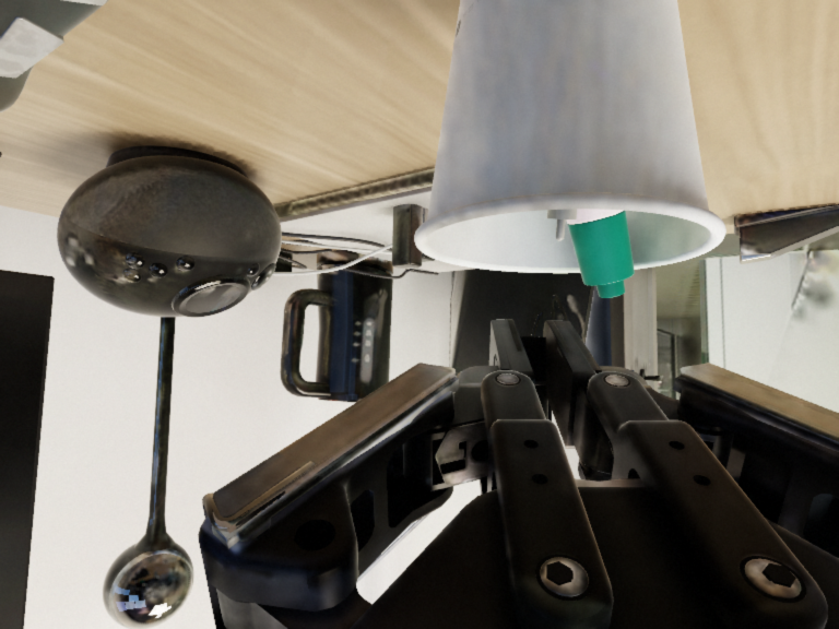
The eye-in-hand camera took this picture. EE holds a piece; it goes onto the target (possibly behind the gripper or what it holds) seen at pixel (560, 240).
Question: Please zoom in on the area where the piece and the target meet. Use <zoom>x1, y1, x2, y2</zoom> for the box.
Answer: <zoom>430, 200, 630, 400</zoom>
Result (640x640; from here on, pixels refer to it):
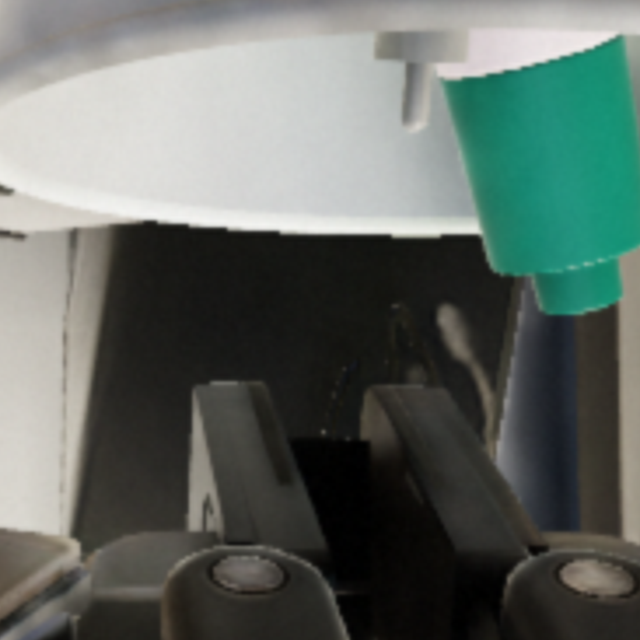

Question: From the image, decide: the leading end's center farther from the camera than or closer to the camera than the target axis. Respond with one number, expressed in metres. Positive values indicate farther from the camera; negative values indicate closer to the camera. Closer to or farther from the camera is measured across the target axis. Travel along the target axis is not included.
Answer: -0.003

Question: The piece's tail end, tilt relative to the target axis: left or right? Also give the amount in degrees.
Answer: right, 1 deg

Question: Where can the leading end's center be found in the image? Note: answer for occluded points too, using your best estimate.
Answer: x=310, y=441

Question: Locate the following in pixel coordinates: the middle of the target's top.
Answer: x=414, y=129

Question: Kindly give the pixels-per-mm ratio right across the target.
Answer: 10.6

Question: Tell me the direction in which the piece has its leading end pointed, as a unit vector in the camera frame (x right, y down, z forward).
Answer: [0.01, -1.00, 0.10]

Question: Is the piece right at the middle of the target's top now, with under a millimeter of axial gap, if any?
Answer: no

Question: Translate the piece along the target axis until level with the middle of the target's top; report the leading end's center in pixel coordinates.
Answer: x=311, y=125
